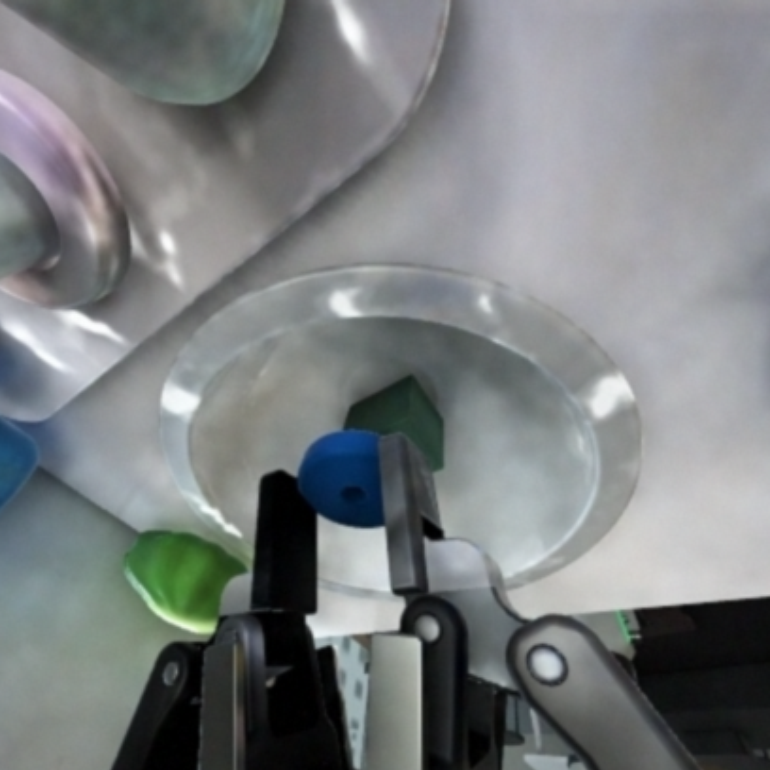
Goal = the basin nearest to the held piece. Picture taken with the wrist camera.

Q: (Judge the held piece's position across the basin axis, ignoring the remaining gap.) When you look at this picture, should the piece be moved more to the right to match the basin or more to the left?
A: right
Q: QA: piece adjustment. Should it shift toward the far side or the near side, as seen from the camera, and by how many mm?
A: Far side, 25 mm
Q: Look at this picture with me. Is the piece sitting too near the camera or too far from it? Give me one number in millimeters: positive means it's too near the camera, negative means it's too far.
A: +25 mm
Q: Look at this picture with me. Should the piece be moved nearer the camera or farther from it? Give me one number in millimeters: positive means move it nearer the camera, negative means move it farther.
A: -25 mm
